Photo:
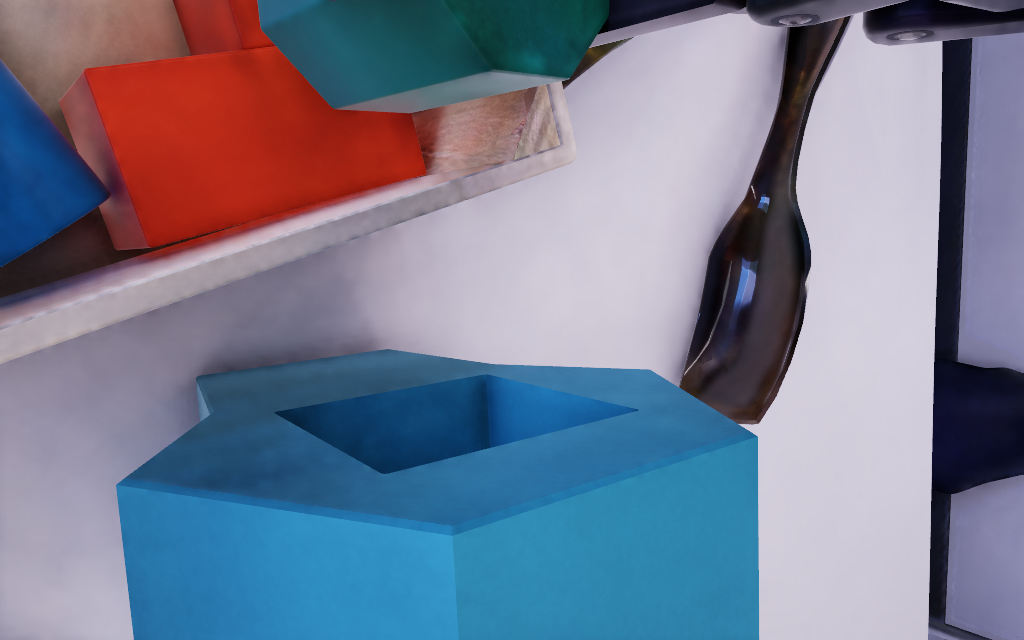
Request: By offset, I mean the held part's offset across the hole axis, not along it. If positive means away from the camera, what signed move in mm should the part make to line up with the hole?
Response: -1.3 mm
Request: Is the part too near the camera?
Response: No
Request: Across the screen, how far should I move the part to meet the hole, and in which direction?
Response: 2.0 mm to the left
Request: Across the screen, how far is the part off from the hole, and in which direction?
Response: 2.0 mm to the right
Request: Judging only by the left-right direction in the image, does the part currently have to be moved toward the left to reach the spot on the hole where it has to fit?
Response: Yes
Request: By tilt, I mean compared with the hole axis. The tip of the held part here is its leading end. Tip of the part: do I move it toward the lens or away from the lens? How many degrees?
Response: Toward the lens, 3.0°
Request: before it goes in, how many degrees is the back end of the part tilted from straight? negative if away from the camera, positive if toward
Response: +3.0°
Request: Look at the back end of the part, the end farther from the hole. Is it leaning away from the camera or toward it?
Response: Toward it
